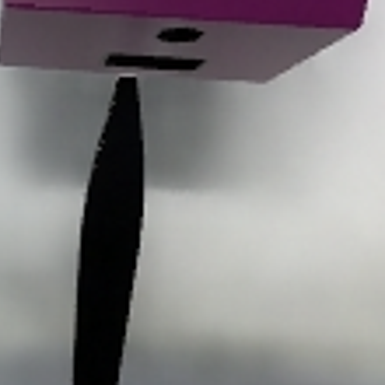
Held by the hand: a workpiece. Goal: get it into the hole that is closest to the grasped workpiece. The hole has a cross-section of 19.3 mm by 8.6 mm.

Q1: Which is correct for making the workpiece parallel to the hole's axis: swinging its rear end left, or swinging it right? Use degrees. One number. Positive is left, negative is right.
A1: 3
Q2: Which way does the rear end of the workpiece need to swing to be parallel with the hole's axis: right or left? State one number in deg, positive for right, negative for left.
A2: -3
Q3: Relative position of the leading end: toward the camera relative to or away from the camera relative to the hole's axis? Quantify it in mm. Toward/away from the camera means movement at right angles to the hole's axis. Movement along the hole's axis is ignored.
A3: Hard to tell from this view: somewhere between 7.0 mm toward and 3.0 mm away. I'd look again from closer, or from another side.
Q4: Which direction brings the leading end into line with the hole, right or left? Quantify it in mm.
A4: Right, 4.7 mm
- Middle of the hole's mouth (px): (153, 62)
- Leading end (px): (127, 77)
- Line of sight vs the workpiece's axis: 78°
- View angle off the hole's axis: 75°
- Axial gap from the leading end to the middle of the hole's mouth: 3.2 mm
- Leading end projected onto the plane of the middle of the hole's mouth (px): (129, 60)
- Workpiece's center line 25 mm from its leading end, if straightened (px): (108, 208)
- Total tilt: 4°
